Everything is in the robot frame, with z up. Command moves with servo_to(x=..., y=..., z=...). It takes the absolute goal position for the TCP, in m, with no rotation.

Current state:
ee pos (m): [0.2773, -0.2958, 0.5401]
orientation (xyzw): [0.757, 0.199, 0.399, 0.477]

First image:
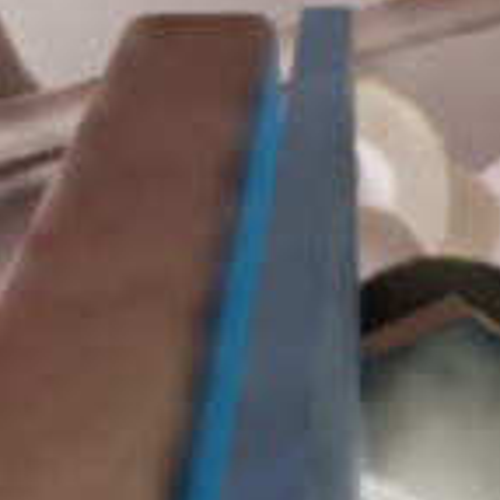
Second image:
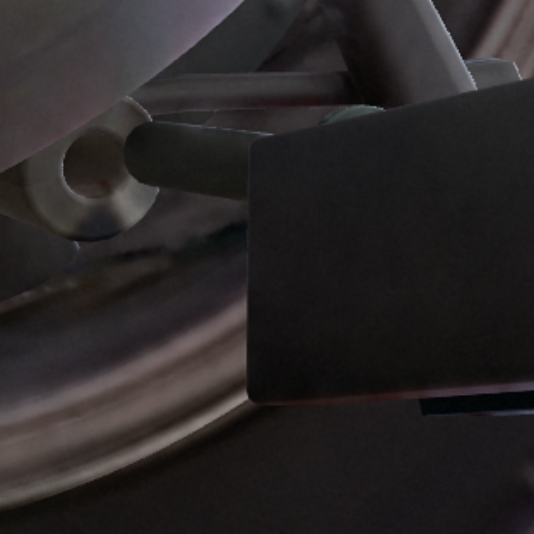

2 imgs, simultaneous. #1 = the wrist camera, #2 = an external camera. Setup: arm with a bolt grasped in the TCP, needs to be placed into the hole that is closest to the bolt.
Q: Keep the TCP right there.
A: servo_to(x=0.2773, y=-0.2958, z=0.5401)
